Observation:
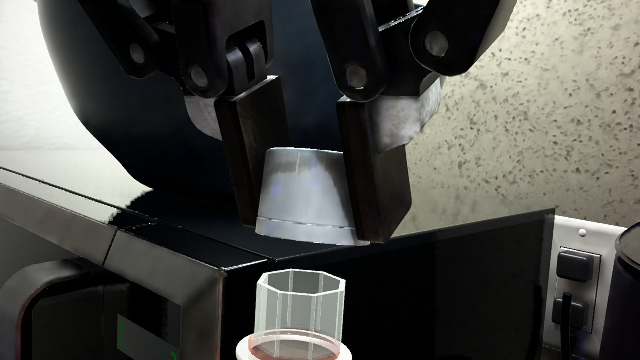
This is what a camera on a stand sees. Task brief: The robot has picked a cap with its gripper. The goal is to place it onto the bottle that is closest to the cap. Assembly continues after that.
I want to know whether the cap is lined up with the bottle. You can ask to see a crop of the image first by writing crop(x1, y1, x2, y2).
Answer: crop(190, 150, 400, 360)
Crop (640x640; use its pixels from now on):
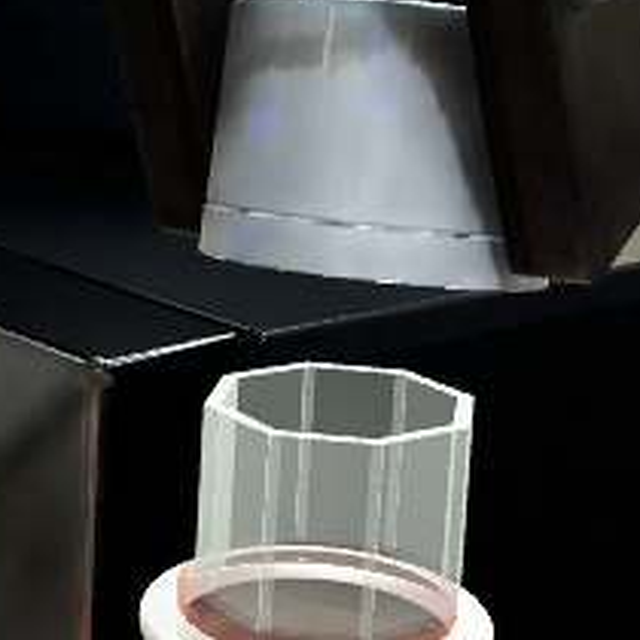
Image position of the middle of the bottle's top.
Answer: (342,400)
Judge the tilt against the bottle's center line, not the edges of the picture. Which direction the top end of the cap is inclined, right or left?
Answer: It is inclined to the right.
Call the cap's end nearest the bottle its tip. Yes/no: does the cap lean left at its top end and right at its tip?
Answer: no
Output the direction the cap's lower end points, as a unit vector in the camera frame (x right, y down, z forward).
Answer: [-0.10, 0.99, -0.03]
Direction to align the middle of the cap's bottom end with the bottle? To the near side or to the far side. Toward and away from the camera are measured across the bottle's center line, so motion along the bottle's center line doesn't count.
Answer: Far side
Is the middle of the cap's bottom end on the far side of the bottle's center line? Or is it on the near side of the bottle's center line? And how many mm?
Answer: 2.3 mm to the near side
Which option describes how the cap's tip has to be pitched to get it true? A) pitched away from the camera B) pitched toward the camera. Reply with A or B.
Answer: A
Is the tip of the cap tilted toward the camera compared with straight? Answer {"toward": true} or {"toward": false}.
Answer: {"toward": true}
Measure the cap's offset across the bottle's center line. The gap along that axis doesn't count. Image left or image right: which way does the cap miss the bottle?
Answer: Image right
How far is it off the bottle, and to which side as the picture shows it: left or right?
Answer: 1.9 mm to the right
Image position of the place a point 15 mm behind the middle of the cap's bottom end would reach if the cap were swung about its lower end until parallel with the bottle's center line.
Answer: (382,102)
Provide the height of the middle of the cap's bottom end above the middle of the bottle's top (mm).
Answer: 12.7
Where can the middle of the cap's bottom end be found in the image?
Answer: (372,270)
